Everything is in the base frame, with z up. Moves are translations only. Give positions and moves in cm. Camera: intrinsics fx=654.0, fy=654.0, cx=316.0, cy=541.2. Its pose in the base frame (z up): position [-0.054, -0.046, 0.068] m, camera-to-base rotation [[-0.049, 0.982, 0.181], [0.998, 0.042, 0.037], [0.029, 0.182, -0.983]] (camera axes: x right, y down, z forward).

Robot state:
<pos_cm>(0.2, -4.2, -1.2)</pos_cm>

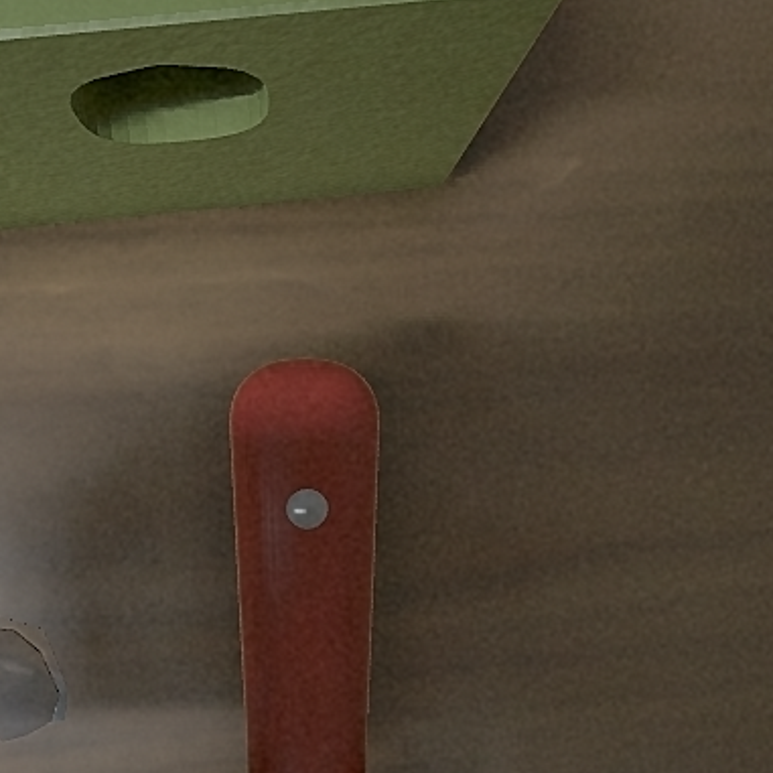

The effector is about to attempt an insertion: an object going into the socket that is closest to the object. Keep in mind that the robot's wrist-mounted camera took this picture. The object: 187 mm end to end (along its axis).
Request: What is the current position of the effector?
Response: (0.2, -4.2, -1.2)

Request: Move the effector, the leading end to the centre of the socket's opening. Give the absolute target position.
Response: (-2.2, -5.7, -1.3)
